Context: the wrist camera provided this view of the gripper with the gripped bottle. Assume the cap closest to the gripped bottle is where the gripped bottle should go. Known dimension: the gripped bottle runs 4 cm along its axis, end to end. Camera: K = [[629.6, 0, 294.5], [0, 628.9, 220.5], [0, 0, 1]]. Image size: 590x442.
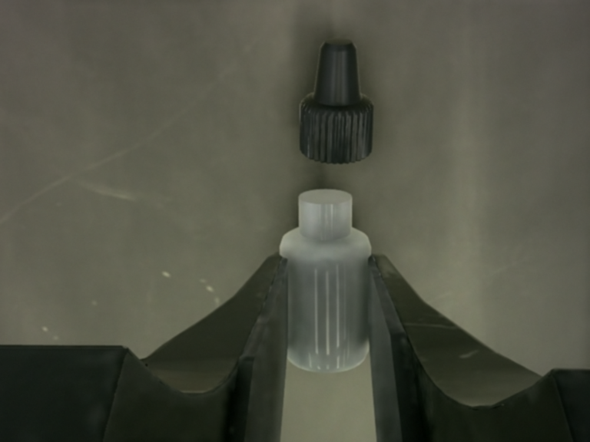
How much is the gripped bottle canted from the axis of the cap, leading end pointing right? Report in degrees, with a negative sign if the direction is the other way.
-1
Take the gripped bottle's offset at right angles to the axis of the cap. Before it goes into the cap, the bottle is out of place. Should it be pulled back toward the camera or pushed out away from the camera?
Pushed out
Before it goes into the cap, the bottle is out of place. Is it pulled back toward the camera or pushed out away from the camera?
Pulled back
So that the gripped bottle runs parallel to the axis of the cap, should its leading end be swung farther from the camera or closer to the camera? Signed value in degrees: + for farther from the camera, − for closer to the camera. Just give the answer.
-12
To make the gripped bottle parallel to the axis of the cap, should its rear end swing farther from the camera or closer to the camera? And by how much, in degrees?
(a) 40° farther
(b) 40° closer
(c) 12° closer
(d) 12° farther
d
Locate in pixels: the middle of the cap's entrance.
(335, 150)
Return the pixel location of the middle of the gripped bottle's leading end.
(325, 196)
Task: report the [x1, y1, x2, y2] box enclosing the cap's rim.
[306, 138, 364, 162]
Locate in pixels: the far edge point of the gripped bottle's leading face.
(325, 189)
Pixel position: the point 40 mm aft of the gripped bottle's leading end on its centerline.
(325, 354)
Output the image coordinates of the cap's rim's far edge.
(335, 138)
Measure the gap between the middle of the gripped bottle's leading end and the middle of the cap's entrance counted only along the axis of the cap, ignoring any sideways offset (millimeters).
10 mm
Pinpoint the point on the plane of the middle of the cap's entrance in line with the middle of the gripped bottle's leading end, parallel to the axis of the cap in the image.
(326, 155)
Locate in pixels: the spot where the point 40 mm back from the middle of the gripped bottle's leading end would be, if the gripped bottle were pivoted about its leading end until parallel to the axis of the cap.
(321, 334)
